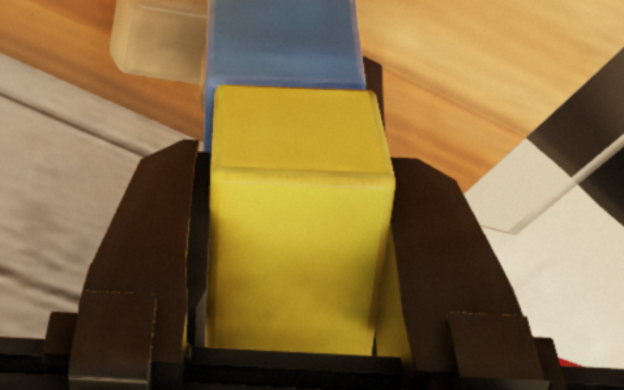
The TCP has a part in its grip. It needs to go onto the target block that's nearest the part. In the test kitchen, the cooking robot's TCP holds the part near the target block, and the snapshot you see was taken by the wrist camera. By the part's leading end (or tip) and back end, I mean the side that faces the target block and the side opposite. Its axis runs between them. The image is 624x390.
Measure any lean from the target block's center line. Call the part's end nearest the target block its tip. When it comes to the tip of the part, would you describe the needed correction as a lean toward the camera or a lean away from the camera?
Toward

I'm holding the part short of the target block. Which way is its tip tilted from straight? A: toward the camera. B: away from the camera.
B

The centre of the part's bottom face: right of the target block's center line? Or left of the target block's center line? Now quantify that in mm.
Right, 2 mm

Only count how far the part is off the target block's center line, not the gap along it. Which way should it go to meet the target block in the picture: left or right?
Left

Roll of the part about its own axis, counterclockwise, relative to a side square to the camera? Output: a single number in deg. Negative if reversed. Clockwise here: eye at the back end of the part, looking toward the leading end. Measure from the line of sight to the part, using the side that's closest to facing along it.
-6.0

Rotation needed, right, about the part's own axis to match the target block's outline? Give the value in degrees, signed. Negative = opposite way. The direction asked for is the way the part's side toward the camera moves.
0.7
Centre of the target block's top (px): (275, 202)
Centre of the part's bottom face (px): (284, 222)
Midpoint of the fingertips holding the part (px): (292, 188)
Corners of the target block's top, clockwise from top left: (205, 80), (370, 86), (332, 302), (196, 297)
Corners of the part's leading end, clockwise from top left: (215, 80), (376, 86), (344, 344), (206, 338)
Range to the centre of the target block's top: 20.3 cm
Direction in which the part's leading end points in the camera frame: [0.04, -0.51, 0.86]
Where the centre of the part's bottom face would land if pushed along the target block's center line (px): (283, 201)
